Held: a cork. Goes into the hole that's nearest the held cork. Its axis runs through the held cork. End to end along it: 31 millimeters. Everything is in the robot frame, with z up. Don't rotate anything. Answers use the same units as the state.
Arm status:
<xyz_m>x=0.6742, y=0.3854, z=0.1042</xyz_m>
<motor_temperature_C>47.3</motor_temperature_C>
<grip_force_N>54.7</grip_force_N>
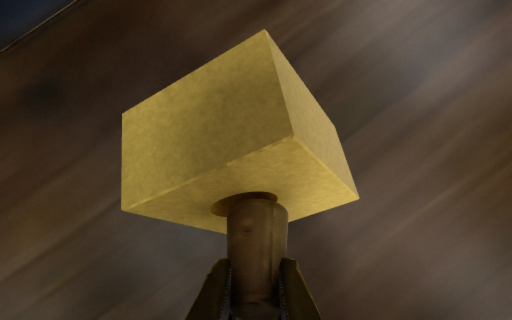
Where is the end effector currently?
x=0.6742, y=0.3854, z=0.1042
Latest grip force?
54.7 N
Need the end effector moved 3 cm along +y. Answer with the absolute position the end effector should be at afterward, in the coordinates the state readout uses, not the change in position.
x=0.6742, y=0.4154, z=0.1042
